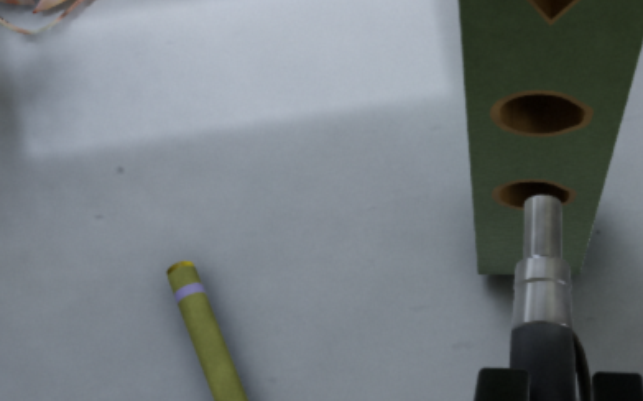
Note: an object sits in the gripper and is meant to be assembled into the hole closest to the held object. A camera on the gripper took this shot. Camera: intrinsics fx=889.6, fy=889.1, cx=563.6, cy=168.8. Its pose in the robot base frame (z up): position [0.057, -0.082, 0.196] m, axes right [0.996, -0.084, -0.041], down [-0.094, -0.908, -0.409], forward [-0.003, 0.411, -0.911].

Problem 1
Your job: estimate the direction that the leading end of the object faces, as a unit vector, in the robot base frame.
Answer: [0.07, 1.00, -0.05]

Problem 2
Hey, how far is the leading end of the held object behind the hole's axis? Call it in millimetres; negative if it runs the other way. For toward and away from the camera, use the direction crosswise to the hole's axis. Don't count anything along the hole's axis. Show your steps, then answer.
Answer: Leading end at (542, 201), hole at (541, 114)
Gap along the axis ≈ 21.9 mm
Pushed straight in, it lands at (542, 86)
Its miss has a component of 28.8 px toward the viewer
Scale that way ≈ 2.66 px/mm
Offset = 28.8 / 2.66 = 10.8 mm
So: -10.8

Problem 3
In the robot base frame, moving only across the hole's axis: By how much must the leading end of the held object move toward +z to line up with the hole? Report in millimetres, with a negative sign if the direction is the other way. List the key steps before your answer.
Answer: Move to the right ≈ -0.1 mm, along [1.00, -0.07, -0.06]
Move away from the viewer ≈ 10.8 mm, along [-0.06, 0.00, -1.00]
z: -0.1 × -0.06 + 10.8 × -1.0 = -10.8 mm
So: -10.8

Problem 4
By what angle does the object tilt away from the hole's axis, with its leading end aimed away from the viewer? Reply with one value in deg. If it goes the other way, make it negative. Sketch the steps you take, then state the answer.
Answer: If it were straight, the object would be seen about 68° from end-on
It's seen about 65° from end-on
Its back end leans 68 - 65 = 3° toward the viewer, so its leading end points away from the viewer
So: 3

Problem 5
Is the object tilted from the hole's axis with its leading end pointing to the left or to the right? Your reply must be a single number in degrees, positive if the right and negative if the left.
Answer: 0

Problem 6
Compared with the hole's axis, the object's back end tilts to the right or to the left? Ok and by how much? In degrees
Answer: 0 deg

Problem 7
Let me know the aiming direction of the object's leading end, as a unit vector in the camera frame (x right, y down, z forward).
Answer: [-0.01, -0.89, 0.46]

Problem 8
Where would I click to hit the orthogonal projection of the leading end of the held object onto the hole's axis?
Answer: (542, 225)
